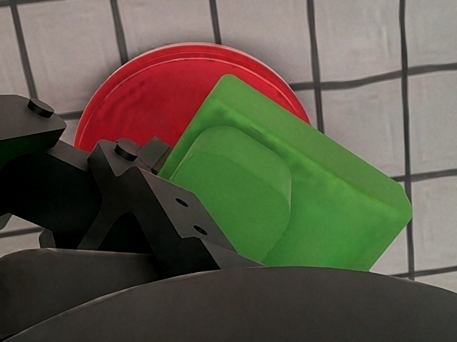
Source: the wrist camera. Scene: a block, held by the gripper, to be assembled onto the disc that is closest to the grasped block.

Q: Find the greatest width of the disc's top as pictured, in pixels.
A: 240 px
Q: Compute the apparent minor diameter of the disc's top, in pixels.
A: 224 px
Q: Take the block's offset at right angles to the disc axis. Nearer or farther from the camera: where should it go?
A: farther
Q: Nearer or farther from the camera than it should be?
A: nearer
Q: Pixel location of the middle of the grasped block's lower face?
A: (258, 212)
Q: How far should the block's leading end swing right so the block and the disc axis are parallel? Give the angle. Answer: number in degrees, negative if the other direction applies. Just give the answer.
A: -8
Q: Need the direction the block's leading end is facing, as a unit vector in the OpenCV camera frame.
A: [0.08, -0.28, 0.96]
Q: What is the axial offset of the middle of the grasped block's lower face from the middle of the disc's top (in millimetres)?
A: 50 mm
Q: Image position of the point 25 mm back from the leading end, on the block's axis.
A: (252, 249)
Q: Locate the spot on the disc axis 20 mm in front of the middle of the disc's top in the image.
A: (194, 189)
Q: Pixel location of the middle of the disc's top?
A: (196, 170)
